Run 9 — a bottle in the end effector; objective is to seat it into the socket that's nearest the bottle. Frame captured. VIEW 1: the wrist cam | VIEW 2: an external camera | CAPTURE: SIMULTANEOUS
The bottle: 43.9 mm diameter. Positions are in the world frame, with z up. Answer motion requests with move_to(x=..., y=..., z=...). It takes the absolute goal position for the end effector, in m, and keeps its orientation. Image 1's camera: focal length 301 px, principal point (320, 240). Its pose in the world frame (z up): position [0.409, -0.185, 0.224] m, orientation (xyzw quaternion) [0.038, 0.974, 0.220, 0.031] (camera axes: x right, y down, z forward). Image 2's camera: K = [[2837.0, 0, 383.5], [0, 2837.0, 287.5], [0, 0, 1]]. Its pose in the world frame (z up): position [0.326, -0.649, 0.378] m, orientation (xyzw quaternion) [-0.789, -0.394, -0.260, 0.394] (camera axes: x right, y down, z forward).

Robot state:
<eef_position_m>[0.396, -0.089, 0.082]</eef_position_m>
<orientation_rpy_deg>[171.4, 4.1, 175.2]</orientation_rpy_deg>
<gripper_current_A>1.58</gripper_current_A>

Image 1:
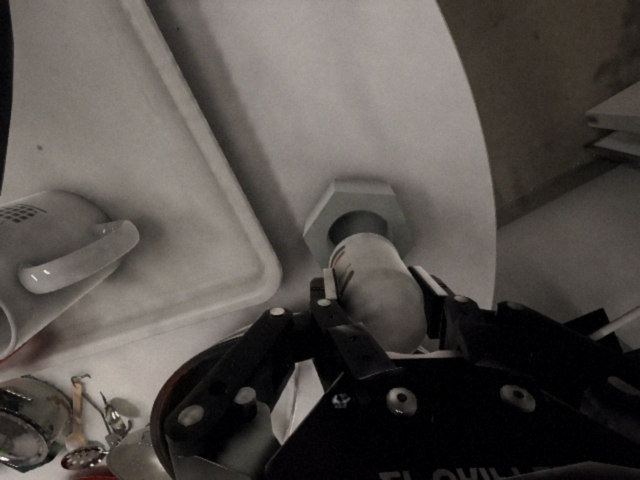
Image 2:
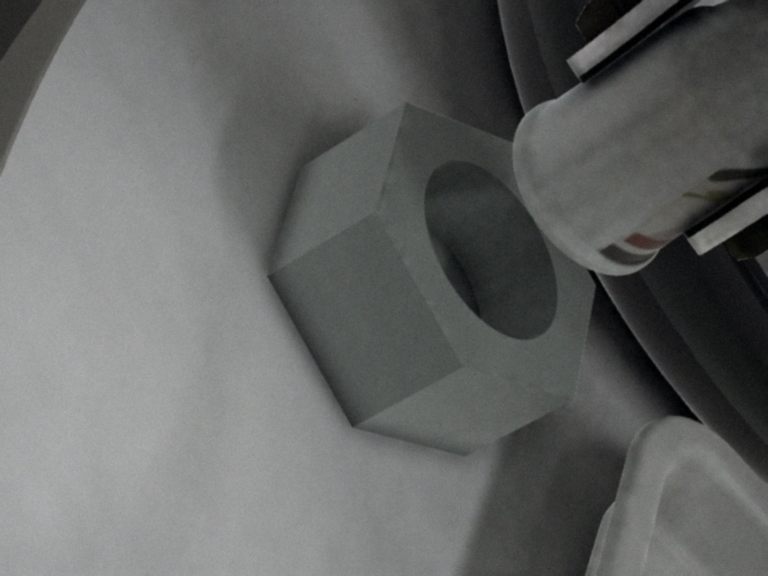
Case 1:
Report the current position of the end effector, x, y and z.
[0.396, -0.089, 0.082]

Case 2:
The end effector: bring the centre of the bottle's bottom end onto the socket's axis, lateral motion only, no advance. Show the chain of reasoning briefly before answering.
Now at [0.396, -0.089, 0.082]
Move by [0.001, -0.004, 0.000]
x: 0.396 + 0.001 = 0.397
y: -0.089 - 0.004 = -0.093
z: 0.082 + 0.000 = 0.082
=> move_to(x=0.397, y=-0.093, z=0.082)
